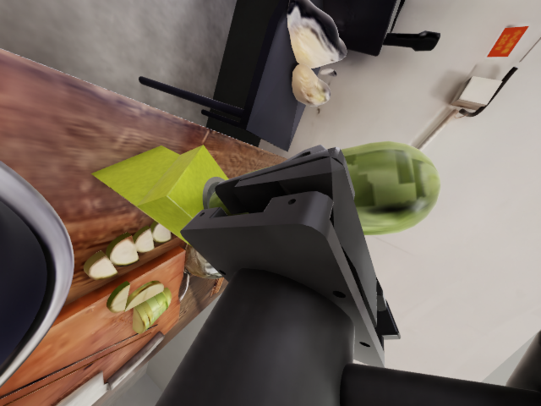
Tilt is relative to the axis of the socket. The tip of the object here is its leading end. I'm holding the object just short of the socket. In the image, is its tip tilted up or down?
Up
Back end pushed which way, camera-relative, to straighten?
Away from the camera.
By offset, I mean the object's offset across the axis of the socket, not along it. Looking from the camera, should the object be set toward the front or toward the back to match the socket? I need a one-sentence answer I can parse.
It should be set toward the back.
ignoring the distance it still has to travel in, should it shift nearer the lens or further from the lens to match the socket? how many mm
further from the lens, 12.9 mm
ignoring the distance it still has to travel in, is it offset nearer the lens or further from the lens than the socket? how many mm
nearer the lens, 12.9 mm
